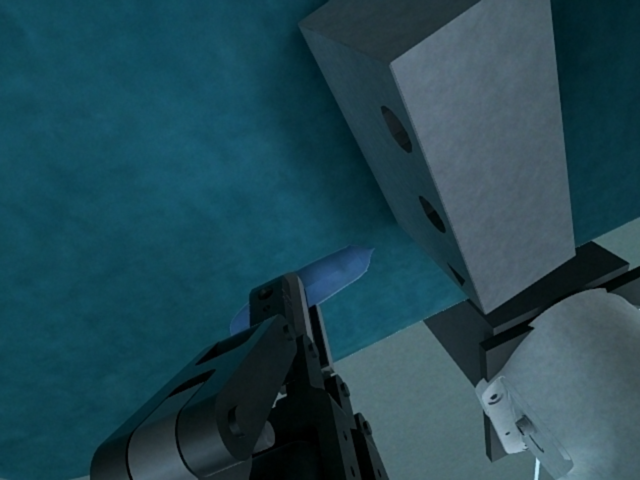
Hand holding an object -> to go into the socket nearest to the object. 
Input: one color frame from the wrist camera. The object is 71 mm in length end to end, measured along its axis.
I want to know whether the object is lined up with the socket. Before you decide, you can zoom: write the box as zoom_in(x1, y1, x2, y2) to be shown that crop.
zoom_in(290, 120, 500, 330)
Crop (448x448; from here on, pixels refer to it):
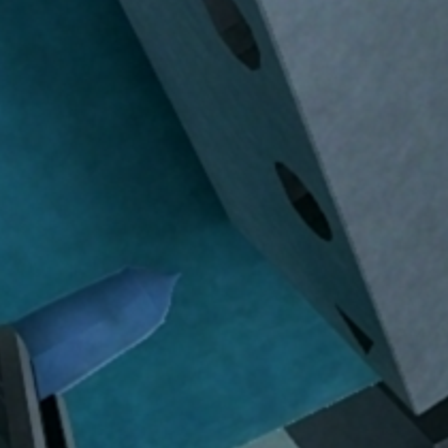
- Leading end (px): (182, 272)
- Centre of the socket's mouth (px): (302, 202)
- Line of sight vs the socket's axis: 77°
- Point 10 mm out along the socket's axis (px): (259, 231)
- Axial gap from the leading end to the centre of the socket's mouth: 26.3 mm
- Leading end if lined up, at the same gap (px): (189, 278)
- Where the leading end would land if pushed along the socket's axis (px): (293, 197)

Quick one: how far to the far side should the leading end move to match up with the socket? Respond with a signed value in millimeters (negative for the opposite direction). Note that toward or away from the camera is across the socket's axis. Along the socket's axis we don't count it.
-4.4

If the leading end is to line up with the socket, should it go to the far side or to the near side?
Near side

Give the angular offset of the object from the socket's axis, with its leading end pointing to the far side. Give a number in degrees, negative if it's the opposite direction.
3

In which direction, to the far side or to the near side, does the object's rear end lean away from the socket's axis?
Near side
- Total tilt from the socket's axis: 5°
